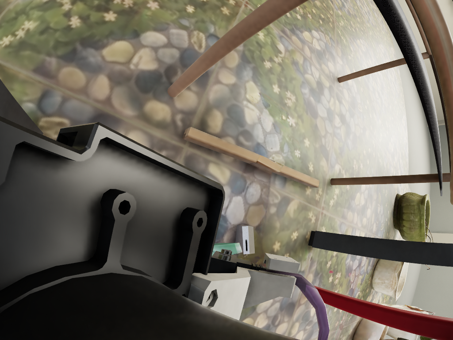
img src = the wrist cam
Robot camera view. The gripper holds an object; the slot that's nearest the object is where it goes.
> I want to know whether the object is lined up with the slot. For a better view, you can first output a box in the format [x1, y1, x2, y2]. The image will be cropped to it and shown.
[190, 190, 290, 290]
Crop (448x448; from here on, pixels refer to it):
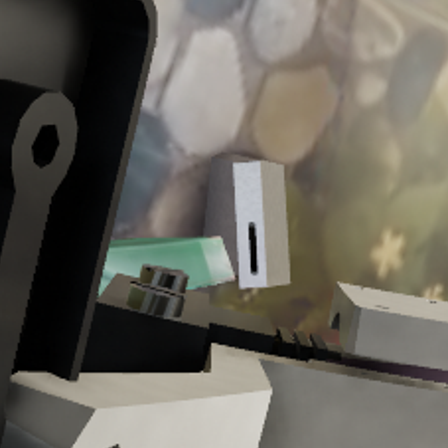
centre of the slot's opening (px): (253, 248)
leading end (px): (226, 258)
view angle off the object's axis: 24 degrees
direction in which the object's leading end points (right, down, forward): [0.45, 0.27, 0.85]
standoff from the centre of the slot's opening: 30 mm
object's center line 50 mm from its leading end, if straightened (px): (166, 261)
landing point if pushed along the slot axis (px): (255, 257)
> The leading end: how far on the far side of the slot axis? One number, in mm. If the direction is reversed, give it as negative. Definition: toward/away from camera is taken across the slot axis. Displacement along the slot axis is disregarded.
-1
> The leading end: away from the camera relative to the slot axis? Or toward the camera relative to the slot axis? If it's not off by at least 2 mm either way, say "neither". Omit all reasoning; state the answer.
neither
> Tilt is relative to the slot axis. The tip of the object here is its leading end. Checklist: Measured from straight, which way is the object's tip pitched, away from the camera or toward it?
The tip is pitched 4° toward the camera.
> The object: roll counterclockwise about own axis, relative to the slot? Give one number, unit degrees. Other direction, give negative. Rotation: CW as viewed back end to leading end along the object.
16
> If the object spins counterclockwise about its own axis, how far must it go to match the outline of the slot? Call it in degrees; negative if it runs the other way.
-16
